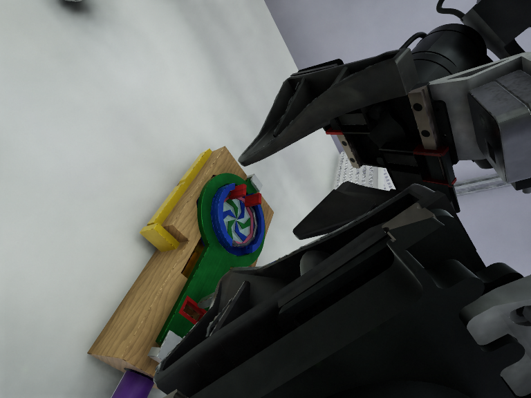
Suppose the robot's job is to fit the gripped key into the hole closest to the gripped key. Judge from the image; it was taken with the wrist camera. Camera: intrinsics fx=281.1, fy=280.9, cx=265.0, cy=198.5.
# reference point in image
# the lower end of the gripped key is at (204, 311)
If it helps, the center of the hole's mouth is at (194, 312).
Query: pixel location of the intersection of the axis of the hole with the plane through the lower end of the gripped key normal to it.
(201, 312)
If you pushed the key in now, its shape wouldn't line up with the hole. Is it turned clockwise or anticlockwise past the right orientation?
It's turned clockwise past it.
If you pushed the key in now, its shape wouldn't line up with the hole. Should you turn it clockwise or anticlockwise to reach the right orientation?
Turn it anticlockwise.
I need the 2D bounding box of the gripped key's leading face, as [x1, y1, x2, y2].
[195, 301, 212, 320]
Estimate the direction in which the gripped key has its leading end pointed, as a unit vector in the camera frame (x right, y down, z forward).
[-0.75, 0.48, 0.46]
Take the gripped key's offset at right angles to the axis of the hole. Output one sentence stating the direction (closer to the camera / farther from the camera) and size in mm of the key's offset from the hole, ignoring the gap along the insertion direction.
The key is 2.4 mm farther from the camera.
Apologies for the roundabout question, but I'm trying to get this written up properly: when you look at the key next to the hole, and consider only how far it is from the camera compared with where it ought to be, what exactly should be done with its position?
Move it closer to the camera
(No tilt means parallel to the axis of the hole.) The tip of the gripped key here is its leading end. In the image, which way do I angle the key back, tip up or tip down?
Tip up
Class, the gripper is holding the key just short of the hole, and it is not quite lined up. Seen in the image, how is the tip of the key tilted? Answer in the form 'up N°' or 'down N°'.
down 15°
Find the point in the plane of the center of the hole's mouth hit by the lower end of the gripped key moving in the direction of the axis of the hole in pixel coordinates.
(197, 311)
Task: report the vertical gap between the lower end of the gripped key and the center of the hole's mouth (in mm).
6.5 mm
